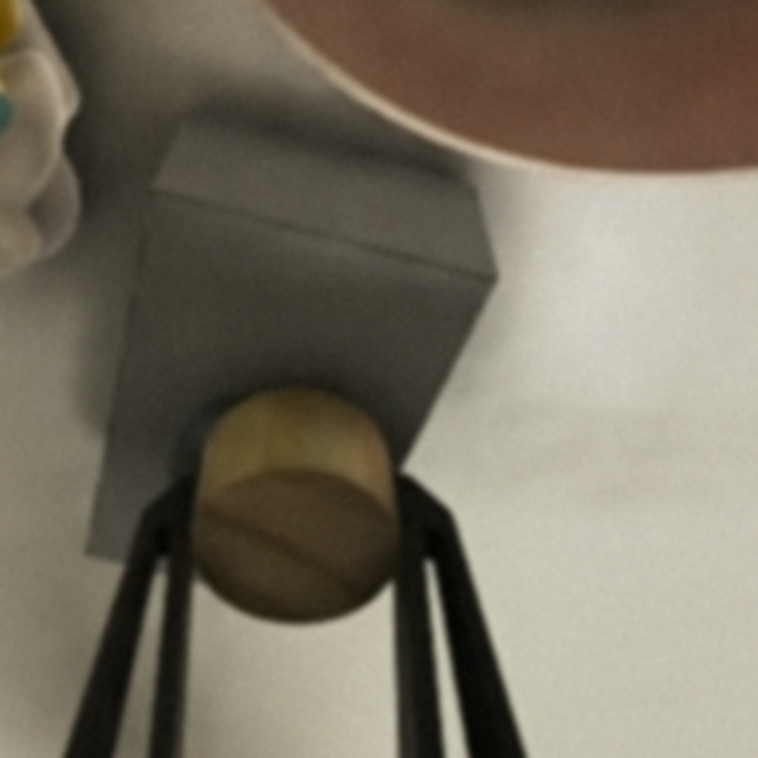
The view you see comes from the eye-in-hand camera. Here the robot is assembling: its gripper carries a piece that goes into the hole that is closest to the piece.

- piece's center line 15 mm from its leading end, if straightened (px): [289, 531]
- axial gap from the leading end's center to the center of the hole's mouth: 5 mm
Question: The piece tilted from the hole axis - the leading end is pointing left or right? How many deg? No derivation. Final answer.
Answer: 3° left
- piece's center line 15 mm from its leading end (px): [295, 523]
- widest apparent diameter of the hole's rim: 189 px
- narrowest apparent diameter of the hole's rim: 135 px
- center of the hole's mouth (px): [257, 467]
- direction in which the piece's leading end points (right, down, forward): [0.07, -0.50, 0.87]
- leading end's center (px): [295, 464]
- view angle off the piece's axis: 37°
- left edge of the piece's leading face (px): [204, 456]
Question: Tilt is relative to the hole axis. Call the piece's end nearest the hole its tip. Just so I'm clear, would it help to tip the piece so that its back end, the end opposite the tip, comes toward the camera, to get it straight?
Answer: No
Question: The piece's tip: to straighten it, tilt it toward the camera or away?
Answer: Toward, by 7°.
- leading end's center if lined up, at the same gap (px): [255, 487]
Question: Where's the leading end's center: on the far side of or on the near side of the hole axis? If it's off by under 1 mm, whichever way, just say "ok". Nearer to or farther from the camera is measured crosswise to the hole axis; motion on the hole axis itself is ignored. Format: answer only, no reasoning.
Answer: near side
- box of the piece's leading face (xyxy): [204, 388, 387, 534]
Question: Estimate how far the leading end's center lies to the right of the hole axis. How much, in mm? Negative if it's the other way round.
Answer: +7
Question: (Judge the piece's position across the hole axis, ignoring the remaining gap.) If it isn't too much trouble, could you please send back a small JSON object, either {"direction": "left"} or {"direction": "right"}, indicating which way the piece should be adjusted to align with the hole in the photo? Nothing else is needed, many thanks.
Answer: {"direction": "left"}
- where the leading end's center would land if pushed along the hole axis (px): [296, 445]
